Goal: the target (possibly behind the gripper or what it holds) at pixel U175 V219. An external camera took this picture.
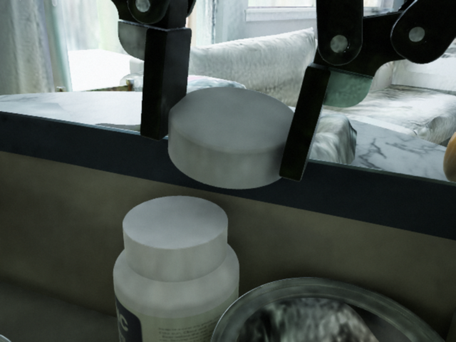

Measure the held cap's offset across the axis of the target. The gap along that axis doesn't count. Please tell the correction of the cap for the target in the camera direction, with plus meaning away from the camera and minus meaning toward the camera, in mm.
-3.9 mm
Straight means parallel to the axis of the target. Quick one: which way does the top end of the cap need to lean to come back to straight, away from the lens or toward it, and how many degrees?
Away from the lens, 13°
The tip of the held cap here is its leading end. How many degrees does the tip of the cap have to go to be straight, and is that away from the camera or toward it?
13°, toward the camera
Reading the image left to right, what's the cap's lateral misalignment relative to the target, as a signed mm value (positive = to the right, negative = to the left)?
+21.2 mm
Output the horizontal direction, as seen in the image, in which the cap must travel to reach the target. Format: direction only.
left
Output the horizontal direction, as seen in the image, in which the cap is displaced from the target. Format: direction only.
right
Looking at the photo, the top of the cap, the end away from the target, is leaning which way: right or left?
right
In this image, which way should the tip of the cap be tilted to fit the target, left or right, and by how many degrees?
Right, 4 degrees
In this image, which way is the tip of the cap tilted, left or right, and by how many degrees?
Left, 4 degrees
